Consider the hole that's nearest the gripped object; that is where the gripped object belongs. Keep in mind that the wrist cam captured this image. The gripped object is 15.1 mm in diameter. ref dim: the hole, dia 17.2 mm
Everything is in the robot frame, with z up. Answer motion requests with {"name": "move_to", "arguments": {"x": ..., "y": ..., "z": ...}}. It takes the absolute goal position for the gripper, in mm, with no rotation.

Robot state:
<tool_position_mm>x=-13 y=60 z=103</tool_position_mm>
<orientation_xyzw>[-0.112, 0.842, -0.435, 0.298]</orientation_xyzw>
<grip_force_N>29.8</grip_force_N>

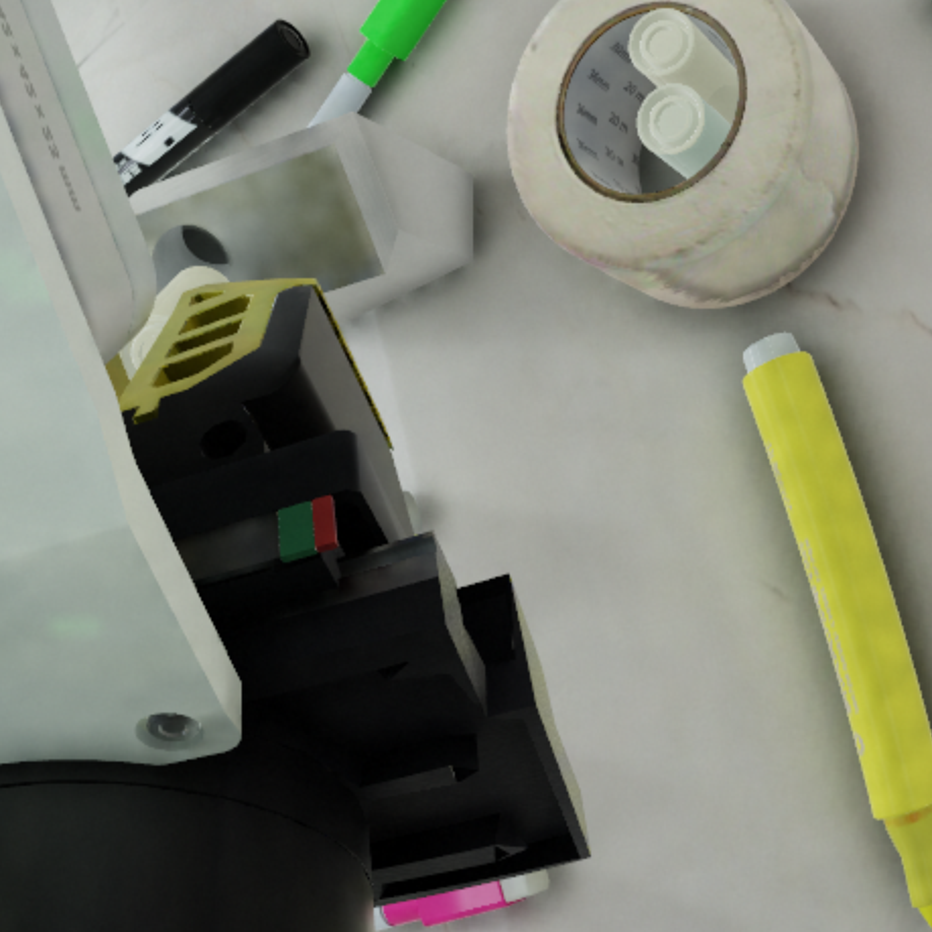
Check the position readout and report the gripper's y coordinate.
60
